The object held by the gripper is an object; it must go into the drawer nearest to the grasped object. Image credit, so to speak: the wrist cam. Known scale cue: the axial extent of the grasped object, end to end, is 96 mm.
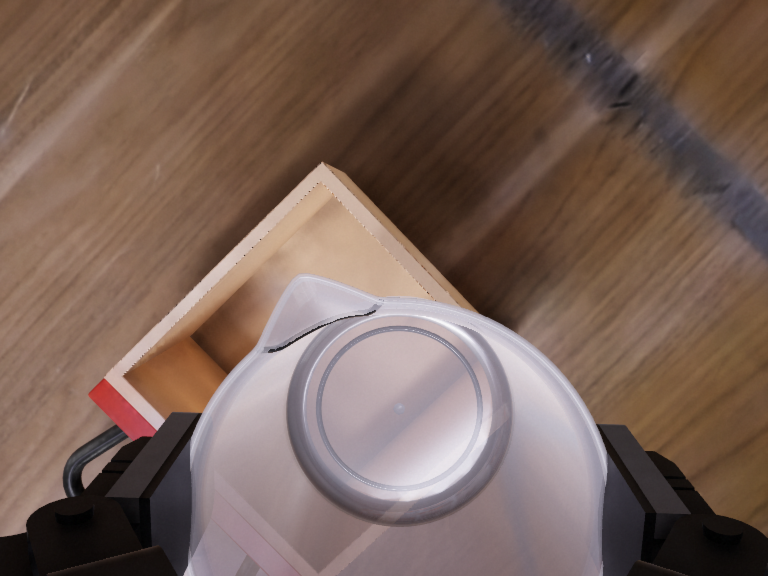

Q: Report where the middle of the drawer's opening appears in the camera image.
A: (319, 382)
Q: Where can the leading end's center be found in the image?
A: (399, 408)
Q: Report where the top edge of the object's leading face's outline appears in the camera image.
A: (399, 307)
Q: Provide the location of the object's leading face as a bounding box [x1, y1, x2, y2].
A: [298, 307, 500, 507]
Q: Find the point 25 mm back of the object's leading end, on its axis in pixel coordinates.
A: (398, 426)
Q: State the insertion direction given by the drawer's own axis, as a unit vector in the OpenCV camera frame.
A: [0.03, -0.10, 0.99]
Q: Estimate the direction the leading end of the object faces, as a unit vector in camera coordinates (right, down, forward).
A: [0.03, -0.04, 1.00]
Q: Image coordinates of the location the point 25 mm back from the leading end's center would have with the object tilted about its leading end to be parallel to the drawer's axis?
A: (397, 432)
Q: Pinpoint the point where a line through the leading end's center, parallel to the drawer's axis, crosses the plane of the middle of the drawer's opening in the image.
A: (401, 373)
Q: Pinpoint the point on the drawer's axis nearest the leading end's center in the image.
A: (300, 419)
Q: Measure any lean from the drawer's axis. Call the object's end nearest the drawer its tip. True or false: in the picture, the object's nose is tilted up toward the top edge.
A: False
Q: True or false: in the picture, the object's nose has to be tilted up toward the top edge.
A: True
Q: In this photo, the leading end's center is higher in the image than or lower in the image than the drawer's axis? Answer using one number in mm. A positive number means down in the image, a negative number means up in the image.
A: -3.8
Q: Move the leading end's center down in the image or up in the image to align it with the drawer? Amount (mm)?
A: 3.8 mm down
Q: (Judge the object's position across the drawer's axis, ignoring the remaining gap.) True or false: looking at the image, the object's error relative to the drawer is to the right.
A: True
